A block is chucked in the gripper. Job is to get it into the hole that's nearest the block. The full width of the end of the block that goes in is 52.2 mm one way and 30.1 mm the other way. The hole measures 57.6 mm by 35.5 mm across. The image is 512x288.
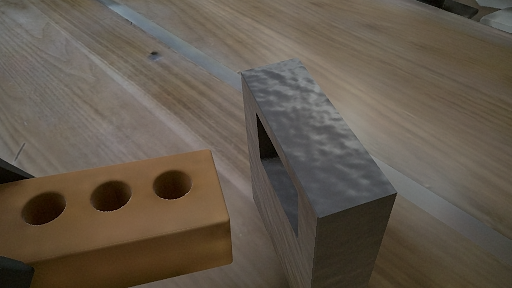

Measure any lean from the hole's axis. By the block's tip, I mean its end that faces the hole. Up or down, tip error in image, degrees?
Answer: Down 6°
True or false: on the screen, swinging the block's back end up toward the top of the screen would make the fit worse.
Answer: True
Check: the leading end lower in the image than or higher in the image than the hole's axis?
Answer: Lower
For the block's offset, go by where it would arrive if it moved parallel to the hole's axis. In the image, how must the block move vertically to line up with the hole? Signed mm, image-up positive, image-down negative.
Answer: +6.0 mm
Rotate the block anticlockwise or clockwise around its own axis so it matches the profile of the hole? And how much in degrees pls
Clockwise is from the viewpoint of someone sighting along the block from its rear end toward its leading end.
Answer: 5° clockwise
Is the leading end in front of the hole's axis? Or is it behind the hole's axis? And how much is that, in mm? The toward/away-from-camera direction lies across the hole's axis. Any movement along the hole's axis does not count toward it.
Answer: Hard to tell from this view: somewhere between 2.0 mm behind and 12.0 mm behind. I'd look again from closer, or from another side.
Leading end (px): (221, 203)
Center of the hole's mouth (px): (276, 173)
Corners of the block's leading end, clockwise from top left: (210, 147), (231, 223), (233, 263), (214, 187)
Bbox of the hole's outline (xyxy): [255, 111, 299, 240]
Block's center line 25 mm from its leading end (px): (171, 212)
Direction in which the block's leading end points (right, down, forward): [0.97, -0.16, 0.20]
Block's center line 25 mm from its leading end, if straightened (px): (172, 218)
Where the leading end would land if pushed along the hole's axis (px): (277, 186)
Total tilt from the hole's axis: 6°
